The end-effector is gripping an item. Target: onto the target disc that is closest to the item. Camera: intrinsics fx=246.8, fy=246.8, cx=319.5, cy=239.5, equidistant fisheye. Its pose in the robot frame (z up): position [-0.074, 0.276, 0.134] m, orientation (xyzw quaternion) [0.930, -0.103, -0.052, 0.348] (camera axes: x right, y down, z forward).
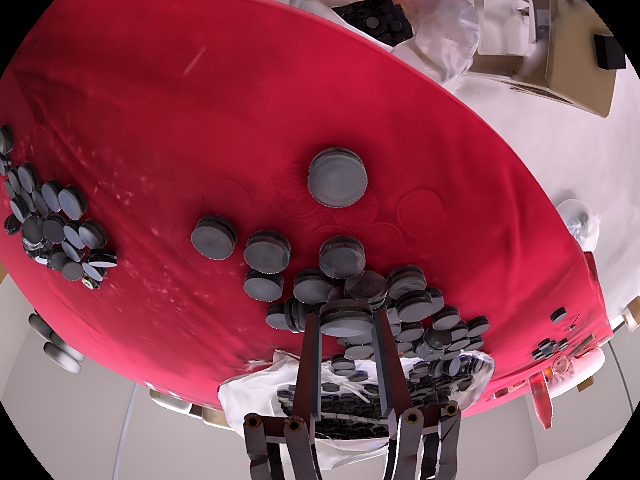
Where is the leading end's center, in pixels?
(345, 310)
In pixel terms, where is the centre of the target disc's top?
(342, 264)
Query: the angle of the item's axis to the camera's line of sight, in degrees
67 degrees
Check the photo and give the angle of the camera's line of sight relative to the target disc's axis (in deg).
47 degrees
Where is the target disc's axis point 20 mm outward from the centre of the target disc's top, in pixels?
(343, 286)
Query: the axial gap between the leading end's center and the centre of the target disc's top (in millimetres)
35.3 mm
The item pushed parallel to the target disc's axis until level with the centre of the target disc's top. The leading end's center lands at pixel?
(343, 268)
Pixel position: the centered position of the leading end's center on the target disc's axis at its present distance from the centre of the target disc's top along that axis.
(344, 305)
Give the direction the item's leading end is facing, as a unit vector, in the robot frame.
[0.02, 0.16, -0.99]
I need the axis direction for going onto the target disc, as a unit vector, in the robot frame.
[0.00, 0.00, -1.00]
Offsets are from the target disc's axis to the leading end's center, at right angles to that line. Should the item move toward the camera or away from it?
toward
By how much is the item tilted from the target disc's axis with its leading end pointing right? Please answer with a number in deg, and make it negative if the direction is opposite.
0
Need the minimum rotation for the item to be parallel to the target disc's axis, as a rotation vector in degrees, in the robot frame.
[-9, 1, 0]
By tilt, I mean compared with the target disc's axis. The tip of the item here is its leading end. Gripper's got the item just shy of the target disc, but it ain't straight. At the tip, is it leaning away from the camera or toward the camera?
Toward
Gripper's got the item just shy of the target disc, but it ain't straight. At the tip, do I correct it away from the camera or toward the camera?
Away
